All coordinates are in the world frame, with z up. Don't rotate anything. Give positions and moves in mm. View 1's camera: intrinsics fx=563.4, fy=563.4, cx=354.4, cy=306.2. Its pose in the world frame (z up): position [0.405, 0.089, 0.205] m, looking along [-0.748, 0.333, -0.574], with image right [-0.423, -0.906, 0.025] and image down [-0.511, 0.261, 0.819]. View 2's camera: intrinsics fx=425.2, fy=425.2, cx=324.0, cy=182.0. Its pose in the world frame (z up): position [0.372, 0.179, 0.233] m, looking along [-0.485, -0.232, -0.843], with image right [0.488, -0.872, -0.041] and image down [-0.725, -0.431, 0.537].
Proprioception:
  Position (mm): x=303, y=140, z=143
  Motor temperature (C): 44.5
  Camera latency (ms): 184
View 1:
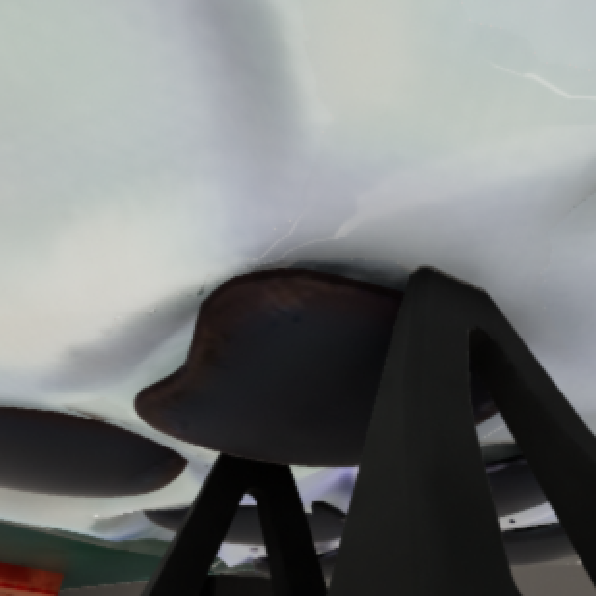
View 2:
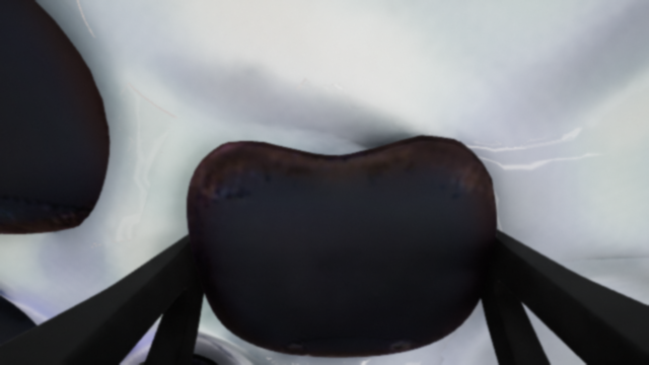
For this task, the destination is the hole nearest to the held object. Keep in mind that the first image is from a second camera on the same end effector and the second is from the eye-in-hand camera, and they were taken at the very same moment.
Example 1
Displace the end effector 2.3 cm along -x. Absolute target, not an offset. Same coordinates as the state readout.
x=280, y=140, z=143
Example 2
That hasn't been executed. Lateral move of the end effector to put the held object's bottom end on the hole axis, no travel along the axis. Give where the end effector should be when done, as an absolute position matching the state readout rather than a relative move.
x=293, y=141, z=143
